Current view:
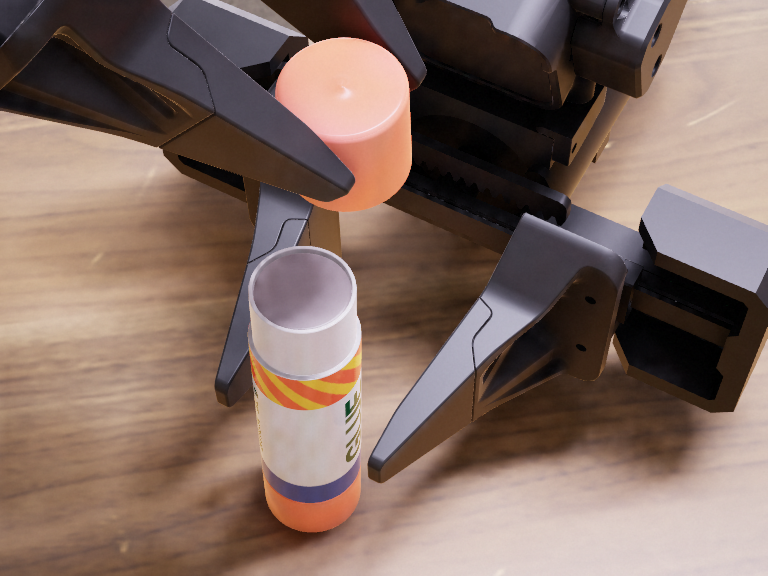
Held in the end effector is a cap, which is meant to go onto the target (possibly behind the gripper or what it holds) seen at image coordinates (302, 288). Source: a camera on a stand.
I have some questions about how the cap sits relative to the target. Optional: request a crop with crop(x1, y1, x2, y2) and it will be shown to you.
crop(120, 40, 560, 480)
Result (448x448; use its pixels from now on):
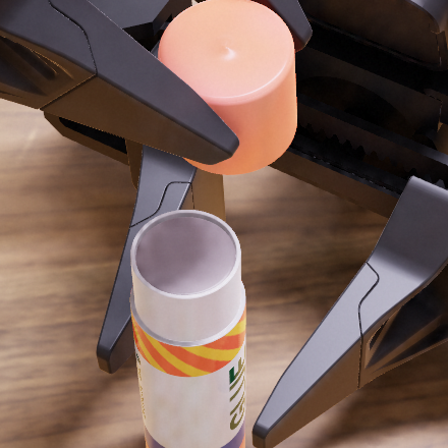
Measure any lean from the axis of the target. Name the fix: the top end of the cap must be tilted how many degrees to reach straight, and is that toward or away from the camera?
6 degrees away from the camera
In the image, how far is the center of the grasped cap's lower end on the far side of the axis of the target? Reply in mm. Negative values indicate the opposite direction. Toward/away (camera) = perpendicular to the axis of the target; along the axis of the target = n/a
11.8
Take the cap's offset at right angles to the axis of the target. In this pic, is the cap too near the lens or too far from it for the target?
Too far
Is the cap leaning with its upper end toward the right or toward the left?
Its upper end is leaning toward the left.
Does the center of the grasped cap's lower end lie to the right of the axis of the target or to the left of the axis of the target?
right
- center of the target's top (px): (185, 252)
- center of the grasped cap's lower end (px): (232, 121)
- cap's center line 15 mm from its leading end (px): (228, 77)
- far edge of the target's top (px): (184, 208)
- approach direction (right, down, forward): [-0.01, 0.59, 0.81]
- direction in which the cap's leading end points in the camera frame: [0.03, 0.51, 0.86]
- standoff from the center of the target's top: 30.3 mm
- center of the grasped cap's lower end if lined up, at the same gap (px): (181, 166)
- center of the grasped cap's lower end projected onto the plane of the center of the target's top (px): (233, 209)
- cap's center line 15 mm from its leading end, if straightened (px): (232, 72)
